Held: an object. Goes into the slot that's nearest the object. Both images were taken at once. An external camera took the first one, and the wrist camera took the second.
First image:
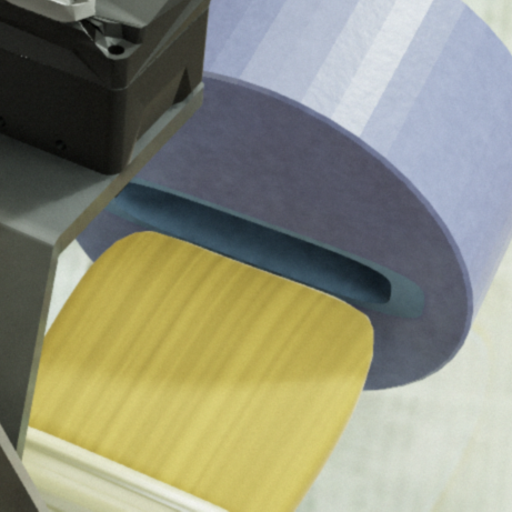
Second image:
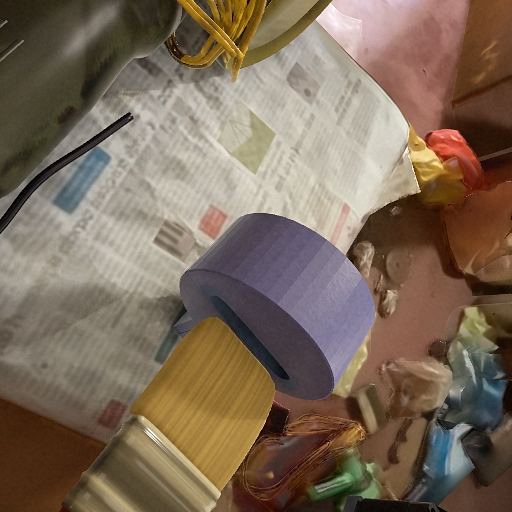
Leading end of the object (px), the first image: [260, 271]
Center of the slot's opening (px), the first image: [249, 241]
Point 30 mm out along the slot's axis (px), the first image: [185, 355]
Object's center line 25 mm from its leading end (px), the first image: [206, 355]
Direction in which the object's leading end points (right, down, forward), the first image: [0.44, -0.62, 0.65]
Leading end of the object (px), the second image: [247, 348]
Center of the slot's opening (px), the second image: [250, 339]
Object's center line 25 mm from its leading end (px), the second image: [220, 388]
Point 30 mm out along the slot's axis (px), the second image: [213, 386]
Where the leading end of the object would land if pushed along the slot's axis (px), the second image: [251, 344]
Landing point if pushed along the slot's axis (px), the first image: [266, 259]
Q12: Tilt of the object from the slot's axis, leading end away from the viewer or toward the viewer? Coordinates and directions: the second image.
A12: Away
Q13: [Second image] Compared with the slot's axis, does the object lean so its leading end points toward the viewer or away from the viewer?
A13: Away
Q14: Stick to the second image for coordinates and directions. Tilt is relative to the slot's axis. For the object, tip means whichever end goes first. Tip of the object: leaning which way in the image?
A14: Left
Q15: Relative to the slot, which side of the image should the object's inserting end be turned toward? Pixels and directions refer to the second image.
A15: Right
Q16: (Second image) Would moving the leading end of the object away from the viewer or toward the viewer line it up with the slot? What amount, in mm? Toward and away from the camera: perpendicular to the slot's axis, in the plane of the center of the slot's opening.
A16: 5 mm toward
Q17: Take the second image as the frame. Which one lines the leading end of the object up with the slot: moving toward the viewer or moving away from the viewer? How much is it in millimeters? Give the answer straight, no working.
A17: 5 mm toward
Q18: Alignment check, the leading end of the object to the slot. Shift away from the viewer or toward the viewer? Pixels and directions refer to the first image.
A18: Toward
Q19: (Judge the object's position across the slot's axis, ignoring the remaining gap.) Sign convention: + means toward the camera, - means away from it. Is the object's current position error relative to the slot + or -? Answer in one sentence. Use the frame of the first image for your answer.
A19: The error is -.
